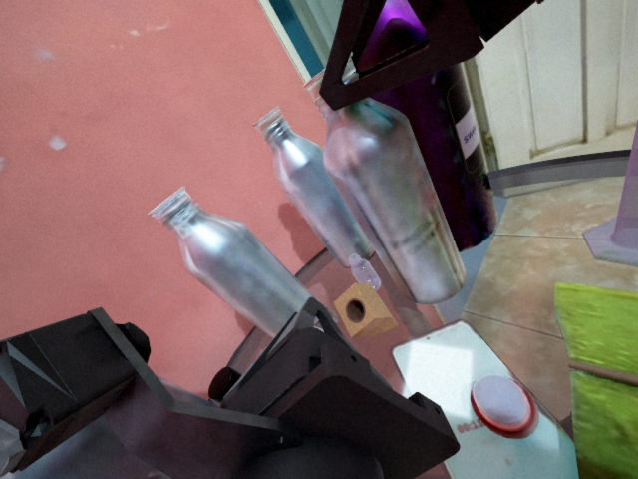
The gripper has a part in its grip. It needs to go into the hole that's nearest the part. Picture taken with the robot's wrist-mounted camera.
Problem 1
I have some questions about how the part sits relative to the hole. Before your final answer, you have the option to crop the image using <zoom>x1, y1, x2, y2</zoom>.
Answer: <zoom>300, 270, 400, 370</zoom>
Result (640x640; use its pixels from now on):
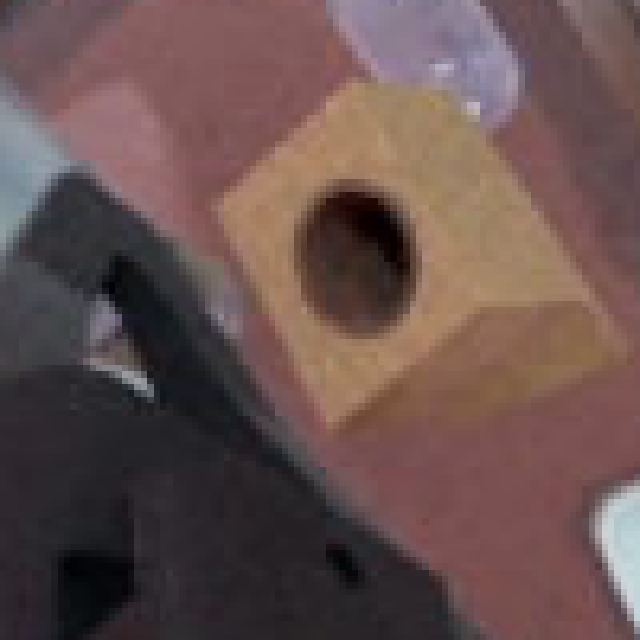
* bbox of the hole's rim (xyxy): [303, 191, 408, 324]

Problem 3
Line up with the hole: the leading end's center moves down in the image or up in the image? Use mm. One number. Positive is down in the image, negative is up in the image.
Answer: -6.9
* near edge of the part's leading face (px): (242, 318)
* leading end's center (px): (190, 319)
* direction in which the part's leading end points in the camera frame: [0.62, 0.43, 0.65]
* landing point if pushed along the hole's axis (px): (350, 307)
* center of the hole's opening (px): (354, 257)

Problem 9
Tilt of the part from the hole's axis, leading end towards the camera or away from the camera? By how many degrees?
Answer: 4.8° away
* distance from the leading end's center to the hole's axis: 7.1 mm
